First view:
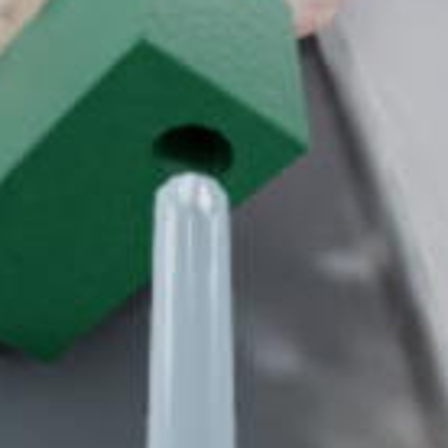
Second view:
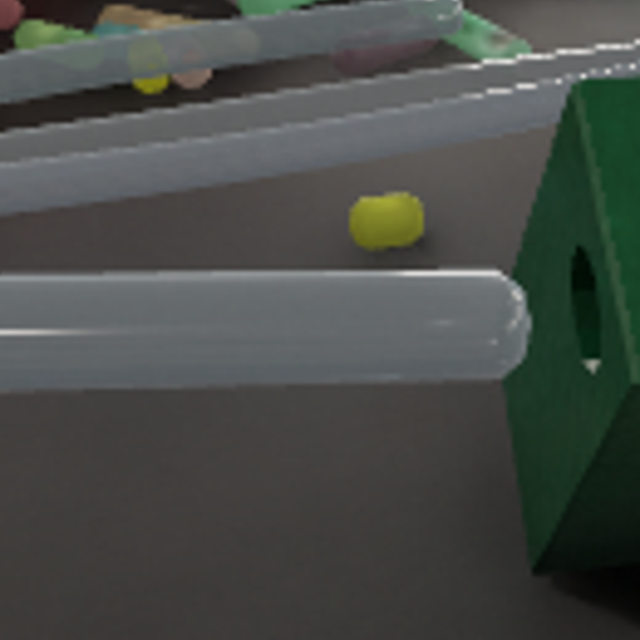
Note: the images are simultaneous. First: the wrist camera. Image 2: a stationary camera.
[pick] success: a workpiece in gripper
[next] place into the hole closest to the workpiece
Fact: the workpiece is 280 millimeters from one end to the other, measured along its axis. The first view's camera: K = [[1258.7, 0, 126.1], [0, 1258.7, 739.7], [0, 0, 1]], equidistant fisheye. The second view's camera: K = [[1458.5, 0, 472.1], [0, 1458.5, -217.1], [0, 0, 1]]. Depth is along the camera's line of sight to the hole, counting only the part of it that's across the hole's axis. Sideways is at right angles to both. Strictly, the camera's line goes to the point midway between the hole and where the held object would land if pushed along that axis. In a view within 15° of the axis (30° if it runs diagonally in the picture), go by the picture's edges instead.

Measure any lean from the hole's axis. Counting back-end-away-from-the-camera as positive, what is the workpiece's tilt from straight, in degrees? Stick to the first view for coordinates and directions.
-3.9 degrees
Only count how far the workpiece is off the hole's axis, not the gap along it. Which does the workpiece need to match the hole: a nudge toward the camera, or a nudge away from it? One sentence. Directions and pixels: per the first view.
It needs a nudge toward the camera.
